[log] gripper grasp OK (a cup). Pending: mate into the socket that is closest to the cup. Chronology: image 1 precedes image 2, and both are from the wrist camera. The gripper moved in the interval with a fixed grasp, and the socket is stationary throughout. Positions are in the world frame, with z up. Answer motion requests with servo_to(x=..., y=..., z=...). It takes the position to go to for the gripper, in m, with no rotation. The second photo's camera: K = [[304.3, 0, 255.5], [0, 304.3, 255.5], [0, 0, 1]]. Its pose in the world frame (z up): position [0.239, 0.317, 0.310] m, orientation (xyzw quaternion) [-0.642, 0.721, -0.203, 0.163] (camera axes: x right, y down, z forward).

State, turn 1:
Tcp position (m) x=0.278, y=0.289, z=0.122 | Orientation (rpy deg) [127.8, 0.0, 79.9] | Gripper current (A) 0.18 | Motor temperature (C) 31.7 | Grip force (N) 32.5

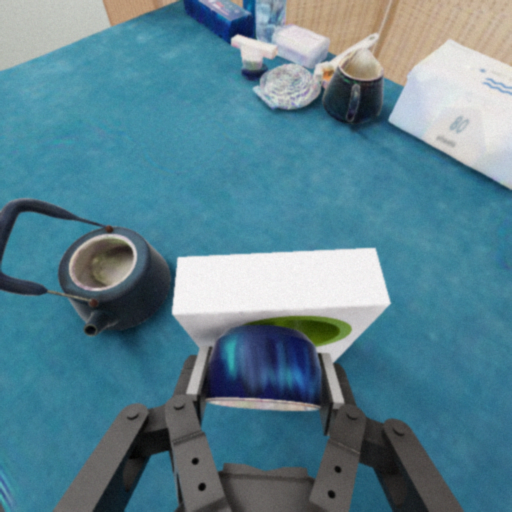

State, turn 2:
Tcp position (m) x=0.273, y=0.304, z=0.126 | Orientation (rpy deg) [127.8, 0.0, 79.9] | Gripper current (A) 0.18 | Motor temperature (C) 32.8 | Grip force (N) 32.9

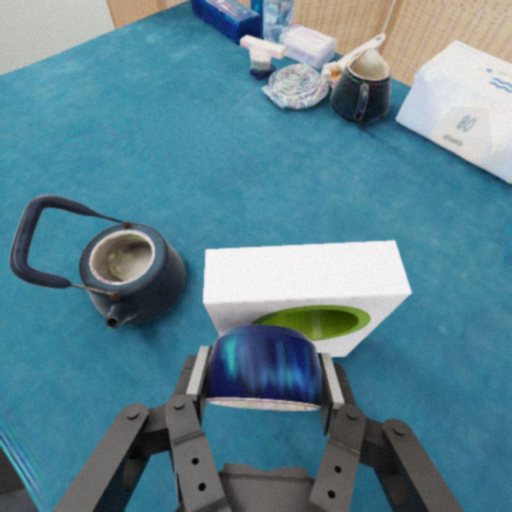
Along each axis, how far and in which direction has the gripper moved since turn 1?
x=-0.005, y=0.015, z=0.004

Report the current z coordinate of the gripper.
0.126 m
